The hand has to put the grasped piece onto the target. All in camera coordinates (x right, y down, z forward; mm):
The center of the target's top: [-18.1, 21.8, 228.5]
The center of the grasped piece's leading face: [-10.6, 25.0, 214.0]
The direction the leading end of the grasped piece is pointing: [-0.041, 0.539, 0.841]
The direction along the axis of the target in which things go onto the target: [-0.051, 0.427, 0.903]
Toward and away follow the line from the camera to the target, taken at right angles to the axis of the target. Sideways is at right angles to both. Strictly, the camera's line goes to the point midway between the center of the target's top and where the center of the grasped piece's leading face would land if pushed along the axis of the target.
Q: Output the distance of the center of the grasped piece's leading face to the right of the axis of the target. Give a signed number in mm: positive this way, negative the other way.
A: 6.4
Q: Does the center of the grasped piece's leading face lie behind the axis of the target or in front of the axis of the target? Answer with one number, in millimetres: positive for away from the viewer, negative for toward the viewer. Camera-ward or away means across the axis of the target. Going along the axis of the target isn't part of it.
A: -9.5
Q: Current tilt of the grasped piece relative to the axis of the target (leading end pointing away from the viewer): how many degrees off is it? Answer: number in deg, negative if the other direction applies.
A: -7
